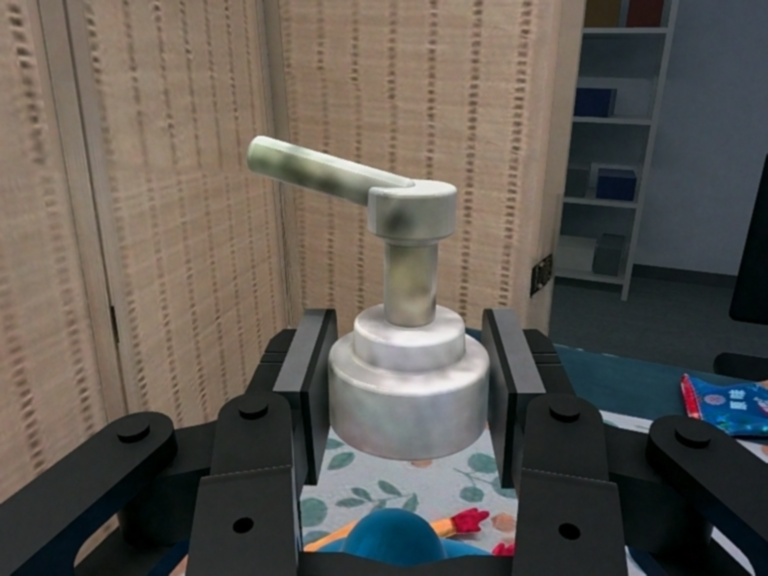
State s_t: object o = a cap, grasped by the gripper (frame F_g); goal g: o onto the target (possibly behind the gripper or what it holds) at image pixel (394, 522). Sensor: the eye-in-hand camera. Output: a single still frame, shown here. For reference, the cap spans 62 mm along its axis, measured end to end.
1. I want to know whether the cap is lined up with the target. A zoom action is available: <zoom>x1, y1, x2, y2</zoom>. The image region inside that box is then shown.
<zoom>220, 136, 660, 576</zoom>
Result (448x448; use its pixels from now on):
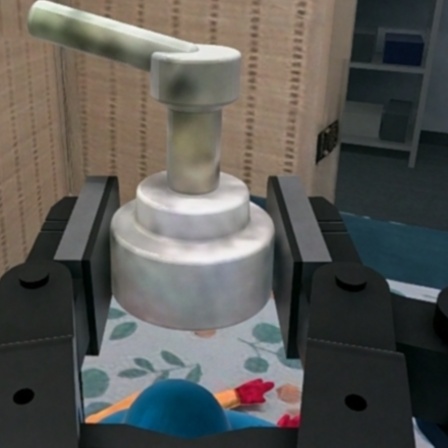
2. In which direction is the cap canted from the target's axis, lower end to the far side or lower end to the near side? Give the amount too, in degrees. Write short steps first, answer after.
If it were straight, the cap would be seen about 58° from end-on
It's seen about 59° from end-on
Its top leans 59 - 58 = 1° to the far side, so its lower end points to the near side
So: Near side, 1 deg
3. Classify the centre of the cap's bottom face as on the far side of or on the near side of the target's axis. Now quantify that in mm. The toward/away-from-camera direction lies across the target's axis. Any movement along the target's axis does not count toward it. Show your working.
Lower end at (190, 285), target at (177, 393)
Gap along the axis ≈ 40.3 mm
Pushed straight on, it lands at (184, 425)
Its miss has a component of 31.9 px to the near side
Scale that way ≈ 2.84 px/mm
Offset = 31.9 / 2.84 = 11.2 mm
So: Near side, 11.2 mm
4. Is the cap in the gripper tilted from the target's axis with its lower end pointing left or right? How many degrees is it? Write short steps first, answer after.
Lower end at (190, 285)
50 mm back along its center line: (196, 66)
If it were straight, that would be at (200, 66)
The difference has a component of 4.4 px left
At about 5.03 px/mm, that's 4.4 / 5.03 = 0.9 mm
Its top leans asin(0.9 / 50) = 1° that way, so its lower end points right
So: Right, 1 deg
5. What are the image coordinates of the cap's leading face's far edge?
(191, 247)
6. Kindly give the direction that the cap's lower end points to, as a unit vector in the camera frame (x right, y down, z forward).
[-0.01, 0.94, 0.33]
